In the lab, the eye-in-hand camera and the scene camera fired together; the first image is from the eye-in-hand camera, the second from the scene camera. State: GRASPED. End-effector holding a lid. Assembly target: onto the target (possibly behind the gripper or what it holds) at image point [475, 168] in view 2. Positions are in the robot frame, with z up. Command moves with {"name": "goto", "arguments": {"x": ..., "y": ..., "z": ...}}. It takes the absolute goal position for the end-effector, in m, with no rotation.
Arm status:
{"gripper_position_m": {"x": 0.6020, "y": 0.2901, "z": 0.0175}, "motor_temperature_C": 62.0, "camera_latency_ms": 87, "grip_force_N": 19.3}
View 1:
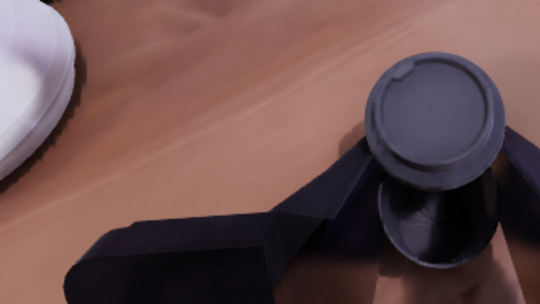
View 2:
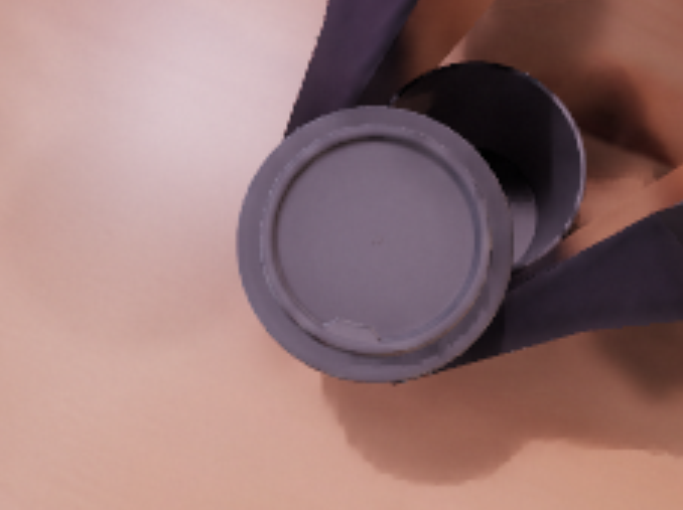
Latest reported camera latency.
87 ms

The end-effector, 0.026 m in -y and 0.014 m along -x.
{"name": "goto", "arguments": {"x": 0.5880, "y": 0.2641, "z": 0.0175}}
